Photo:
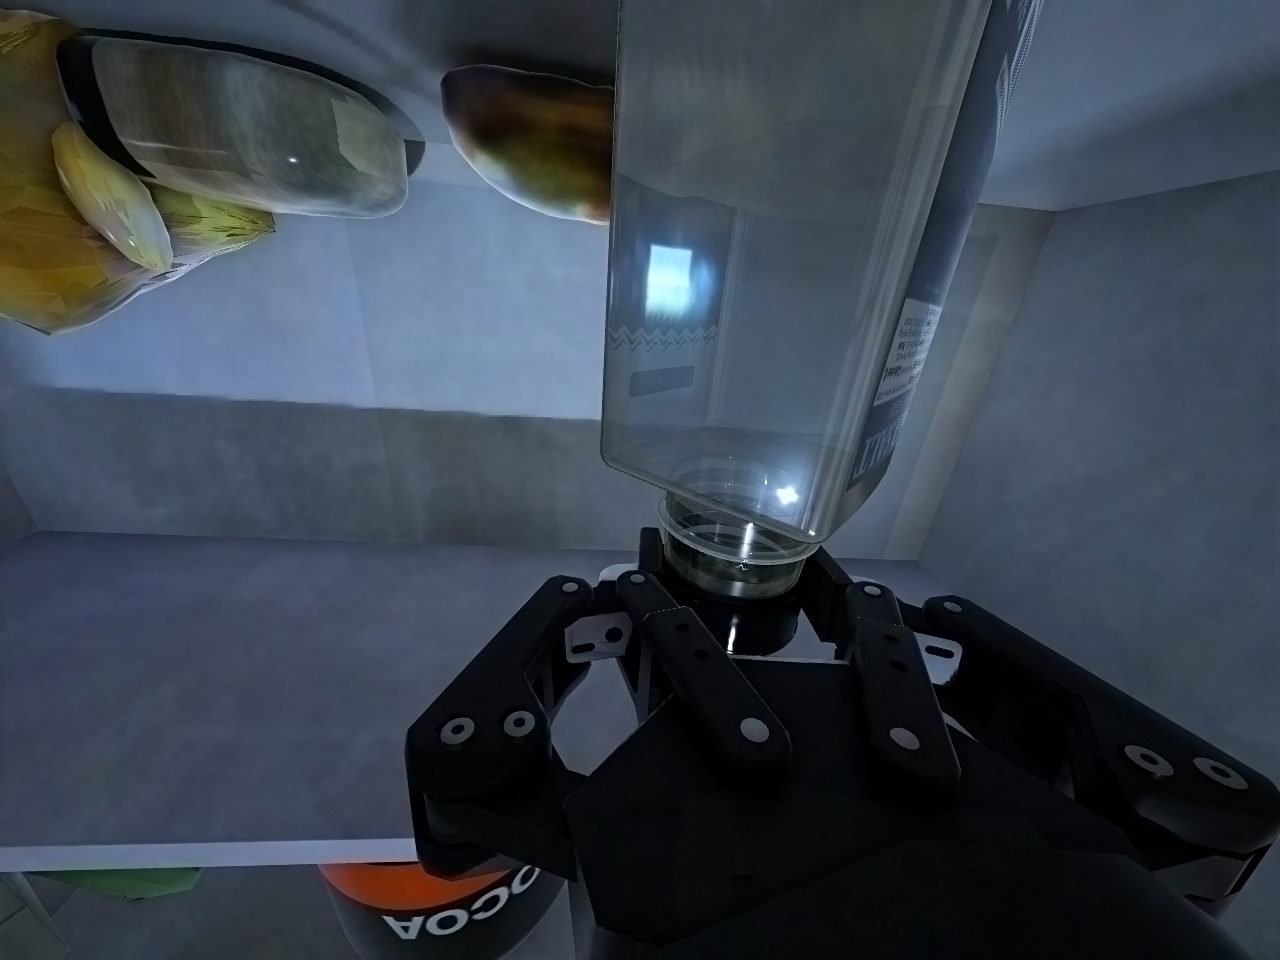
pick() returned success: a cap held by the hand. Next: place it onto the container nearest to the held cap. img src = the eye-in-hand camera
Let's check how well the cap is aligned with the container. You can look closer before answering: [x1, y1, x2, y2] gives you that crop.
[570, 410, 840, 680]
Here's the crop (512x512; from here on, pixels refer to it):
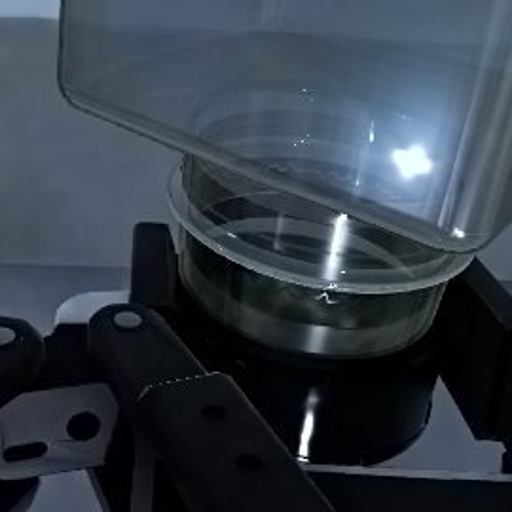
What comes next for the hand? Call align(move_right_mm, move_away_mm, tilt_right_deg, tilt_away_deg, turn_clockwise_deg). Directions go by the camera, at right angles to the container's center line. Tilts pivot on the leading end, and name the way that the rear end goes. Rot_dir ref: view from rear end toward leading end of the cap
align(-0.2, 0.0, -1, 5, 0)
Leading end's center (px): (301, 292)
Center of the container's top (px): (303, 276)
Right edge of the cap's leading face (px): (449, 323)
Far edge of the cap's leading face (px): (312, 236)
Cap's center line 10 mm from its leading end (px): (294, 336)
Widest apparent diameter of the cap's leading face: 293 px
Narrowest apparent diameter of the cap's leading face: 135 px
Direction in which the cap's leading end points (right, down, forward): [0.08, -0.95, -0.31]
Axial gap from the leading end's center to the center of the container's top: 0.36 cm
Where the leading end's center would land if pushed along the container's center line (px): (304, 276)
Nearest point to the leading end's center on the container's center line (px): (300, 292)
